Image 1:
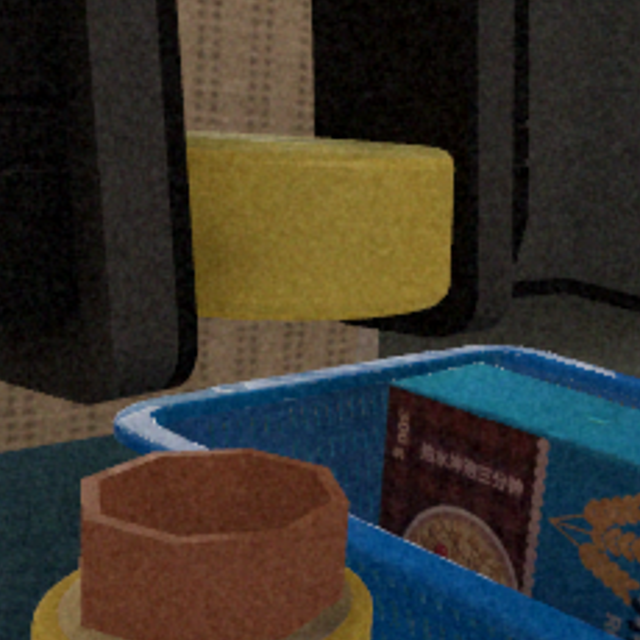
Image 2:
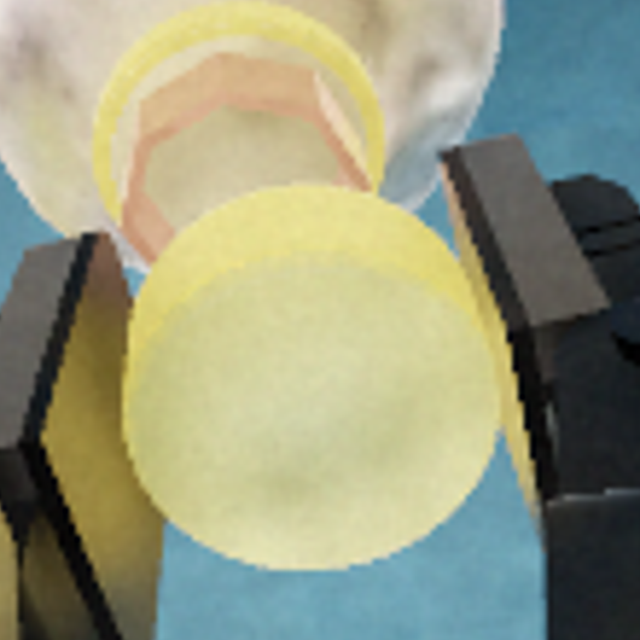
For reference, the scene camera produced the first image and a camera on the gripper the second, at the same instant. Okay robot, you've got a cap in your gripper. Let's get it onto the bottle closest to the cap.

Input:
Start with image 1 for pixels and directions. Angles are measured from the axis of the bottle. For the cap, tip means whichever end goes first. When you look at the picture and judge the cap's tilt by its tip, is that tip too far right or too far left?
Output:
The tip is too far right.
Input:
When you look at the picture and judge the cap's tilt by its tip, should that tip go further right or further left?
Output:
The tip should go further left.
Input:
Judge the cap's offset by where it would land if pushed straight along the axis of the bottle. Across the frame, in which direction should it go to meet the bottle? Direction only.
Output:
left
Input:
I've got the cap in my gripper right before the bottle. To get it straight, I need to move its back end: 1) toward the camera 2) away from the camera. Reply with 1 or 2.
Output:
1
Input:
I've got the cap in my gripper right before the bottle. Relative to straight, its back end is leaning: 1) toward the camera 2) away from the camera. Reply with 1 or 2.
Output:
2
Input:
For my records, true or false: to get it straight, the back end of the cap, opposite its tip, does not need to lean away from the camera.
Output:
True
